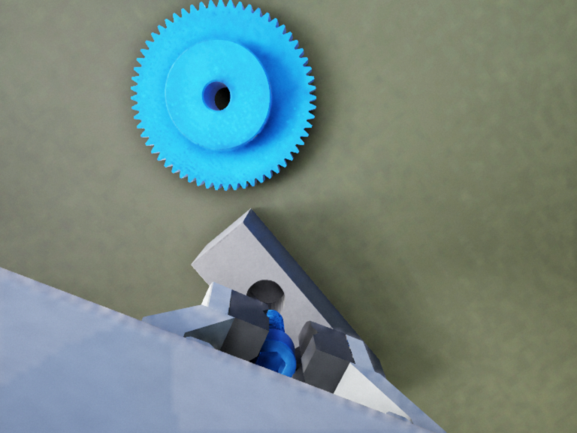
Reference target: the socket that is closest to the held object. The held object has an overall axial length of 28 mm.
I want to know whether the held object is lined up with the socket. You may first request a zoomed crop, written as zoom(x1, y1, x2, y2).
zoom(220, 270, 340, 390)
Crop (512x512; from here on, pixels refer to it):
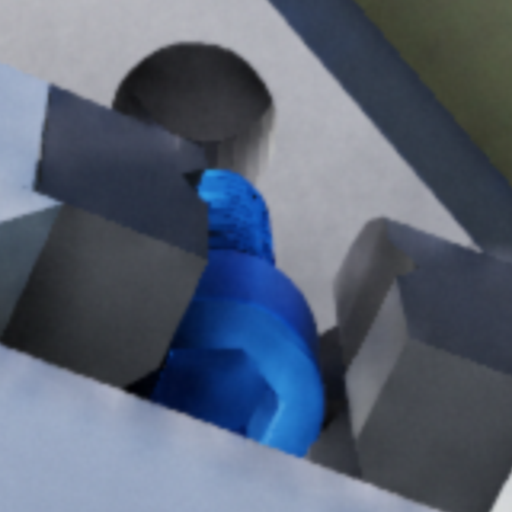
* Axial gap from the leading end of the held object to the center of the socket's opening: 17.4 mm
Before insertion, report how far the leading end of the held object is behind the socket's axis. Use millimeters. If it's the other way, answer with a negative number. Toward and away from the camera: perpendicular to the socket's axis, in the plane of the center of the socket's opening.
0.7
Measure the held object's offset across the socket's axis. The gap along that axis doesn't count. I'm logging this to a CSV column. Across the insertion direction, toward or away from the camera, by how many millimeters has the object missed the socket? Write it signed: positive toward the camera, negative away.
-0.7
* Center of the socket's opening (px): (193, 127)
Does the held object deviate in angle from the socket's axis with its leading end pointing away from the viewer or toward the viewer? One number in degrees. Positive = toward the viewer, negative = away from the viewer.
0
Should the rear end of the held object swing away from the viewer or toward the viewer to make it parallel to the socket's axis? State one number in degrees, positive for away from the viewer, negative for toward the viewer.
0
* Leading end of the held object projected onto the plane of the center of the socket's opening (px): (222, 141)
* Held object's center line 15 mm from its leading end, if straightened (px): (198, 309)
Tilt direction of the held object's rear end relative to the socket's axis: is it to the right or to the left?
Right
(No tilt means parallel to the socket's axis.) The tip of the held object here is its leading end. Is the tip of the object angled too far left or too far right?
Too far left
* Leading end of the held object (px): (210, 222)
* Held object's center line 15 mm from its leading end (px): (212, 313)
